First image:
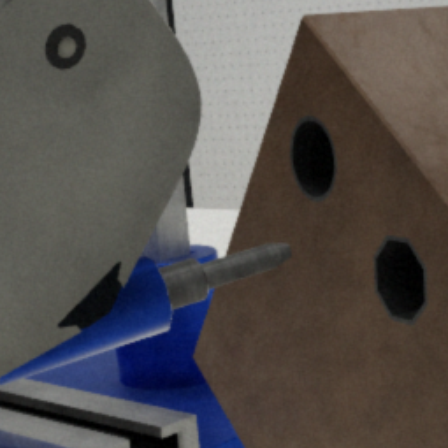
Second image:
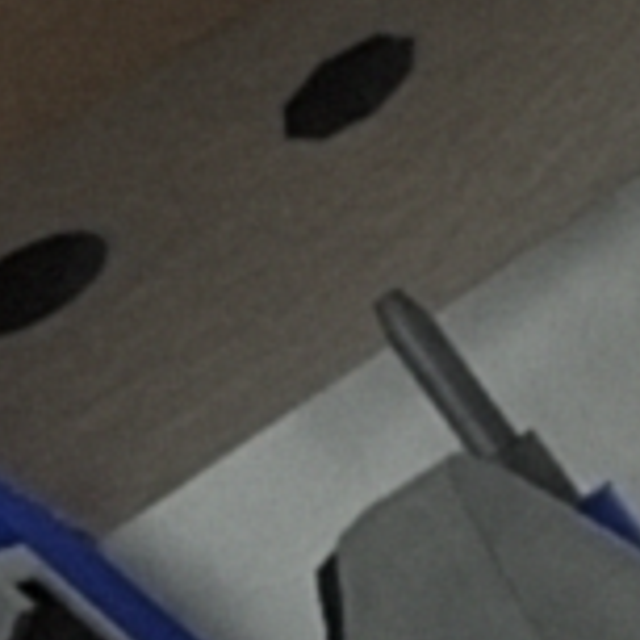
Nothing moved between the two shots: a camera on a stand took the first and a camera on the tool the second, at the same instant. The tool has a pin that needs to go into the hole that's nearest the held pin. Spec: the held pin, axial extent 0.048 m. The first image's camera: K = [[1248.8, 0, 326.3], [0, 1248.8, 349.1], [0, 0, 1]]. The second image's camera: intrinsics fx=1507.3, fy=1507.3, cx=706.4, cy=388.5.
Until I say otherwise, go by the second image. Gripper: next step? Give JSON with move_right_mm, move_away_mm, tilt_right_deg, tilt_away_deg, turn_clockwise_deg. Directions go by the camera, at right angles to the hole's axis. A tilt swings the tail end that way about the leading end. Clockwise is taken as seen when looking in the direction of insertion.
{"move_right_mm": 7.8, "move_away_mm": 3.5, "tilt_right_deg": 1, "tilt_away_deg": -10, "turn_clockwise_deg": 0}
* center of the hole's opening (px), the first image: (399, 280)
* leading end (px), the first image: (287, 250)
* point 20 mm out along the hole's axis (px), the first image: (293, 301)
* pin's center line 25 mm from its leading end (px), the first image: (137, 297)
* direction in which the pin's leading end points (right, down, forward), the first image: [0.87, -0.31, 0.40]
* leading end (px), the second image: (385, 296)
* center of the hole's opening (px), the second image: (349, 88)
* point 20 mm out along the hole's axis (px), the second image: (493, 274)
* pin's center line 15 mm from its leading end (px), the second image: (498, 451)
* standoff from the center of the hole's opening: 17.3 mm
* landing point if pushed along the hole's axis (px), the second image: (259, 129)
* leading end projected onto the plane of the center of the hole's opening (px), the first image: (378, 234)
